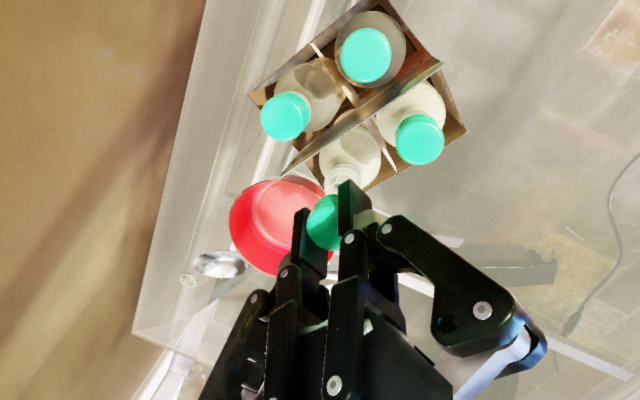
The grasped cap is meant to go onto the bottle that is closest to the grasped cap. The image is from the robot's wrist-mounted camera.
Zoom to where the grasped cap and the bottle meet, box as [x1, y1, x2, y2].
[290, 140, 390, 240]
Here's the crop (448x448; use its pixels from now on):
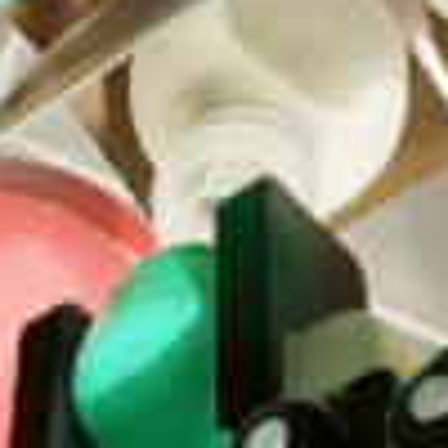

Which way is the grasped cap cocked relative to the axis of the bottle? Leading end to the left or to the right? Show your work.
Leading end at (207, 335)
10 mm back along its center line: (191, 374)
If it were straight, that would be at (197, 374)
The difference has a component of 5.8 px to the left
At about 8.63 px/mm, that's 5.8 / 8.63 = 0.7 mm
Its tail end leans asin(0.7 / 10) = 4° that way, so its leading end points to the right
So: Right

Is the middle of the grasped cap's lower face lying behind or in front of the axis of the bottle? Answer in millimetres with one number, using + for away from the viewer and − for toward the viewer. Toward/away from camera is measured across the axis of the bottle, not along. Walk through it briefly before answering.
Leading end at (207, 335), bottle at (225, 253)
Gap along the axis ≈ 24.5 mm
Pushed straight on, it lands at (228, 252)
Its miss has a component of 1.5 px toward the viewer
Scale that way ≈ 6.67 px/mm
Offset = 1.5 / 6.67 = 0.2 mm
So: -0.2
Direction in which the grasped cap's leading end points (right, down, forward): [0.23, -0.42, 0.88]
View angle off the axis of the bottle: 25°
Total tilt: 4°
